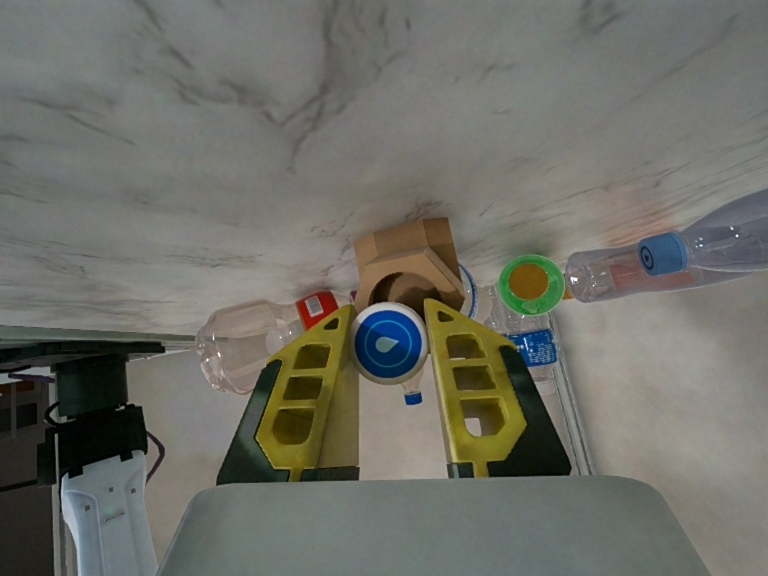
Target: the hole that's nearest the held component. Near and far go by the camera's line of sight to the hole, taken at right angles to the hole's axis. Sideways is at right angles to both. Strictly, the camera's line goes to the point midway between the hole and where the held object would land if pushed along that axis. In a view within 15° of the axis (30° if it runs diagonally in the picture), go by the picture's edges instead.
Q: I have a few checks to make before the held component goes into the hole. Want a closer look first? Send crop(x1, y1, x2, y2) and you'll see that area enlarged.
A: crop(310, 220, 510, 420)
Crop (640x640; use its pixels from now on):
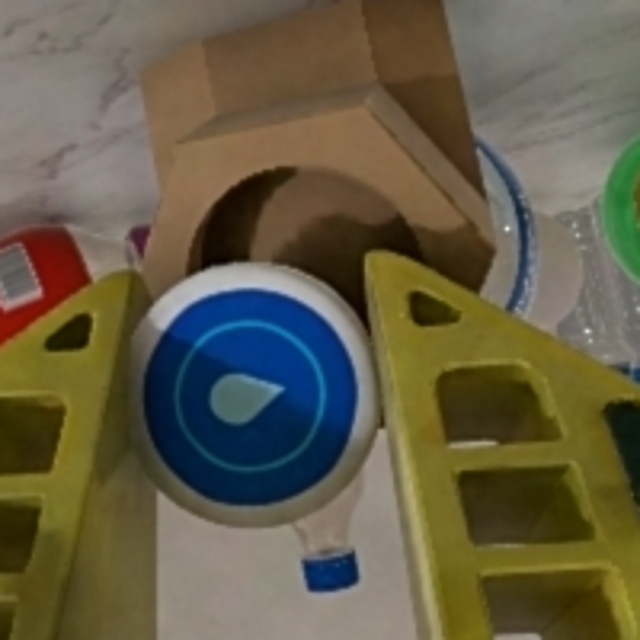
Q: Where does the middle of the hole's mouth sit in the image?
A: [303, 284]
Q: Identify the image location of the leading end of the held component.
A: [256, 384]
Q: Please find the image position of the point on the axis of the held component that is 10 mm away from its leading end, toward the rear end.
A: [251, 391]
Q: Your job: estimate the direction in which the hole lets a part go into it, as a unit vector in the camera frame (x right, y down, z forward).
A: [0.19, -0.23, 0.95]
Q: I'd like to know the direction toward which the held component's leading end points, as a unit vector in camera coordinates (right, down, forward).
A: [0.07, 0.07, 0.99]
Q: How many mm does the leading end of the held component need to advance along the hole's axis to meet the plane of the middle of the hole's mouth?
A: 10.3 mm
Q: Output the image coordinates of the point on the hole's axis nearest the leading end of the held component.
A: [293, 308]
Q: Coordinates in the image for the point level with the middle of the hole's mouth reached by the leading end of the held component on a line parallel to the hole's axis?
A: [269, 355]
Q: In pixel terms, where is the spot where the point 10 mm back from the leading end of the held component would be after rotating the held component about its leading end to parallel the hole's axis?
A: [241, 416]
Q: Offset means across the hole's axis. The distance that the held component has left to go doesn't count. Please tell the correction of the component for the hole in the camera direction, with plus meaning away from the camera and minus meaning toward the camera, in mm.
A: -11.5 mm
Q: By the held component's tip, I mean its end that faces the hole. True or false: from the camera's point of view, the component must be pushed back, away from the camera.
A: False
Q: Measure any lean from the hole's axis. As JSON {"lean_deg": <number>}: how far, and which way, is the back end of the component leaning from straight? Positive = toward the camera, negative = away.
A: {"lean_deg": 18.9}
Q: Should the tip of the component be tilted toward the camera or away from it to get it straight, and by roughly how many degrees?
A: Toward the camera, 18.9°
